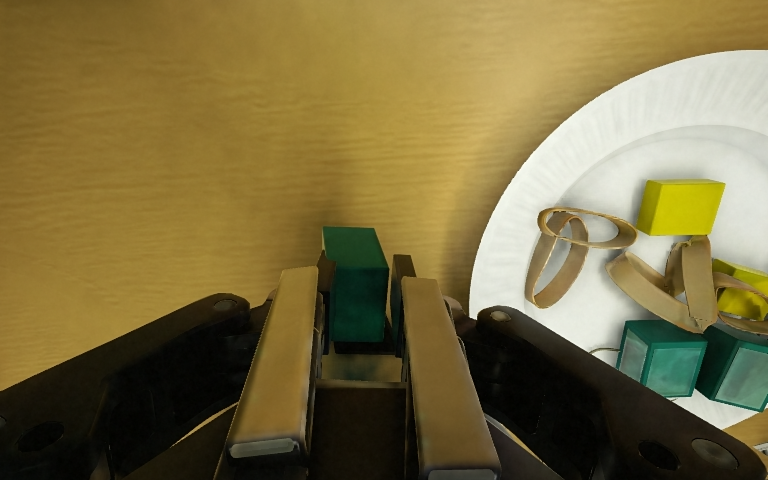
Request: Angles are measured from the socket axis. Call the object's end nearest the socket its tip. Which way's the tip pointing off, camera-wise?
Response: Away from the camera.
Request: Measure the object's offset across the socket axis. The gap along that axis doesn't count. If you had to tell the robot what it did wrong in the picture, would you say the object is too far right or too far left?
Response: I'd say it's too far left.
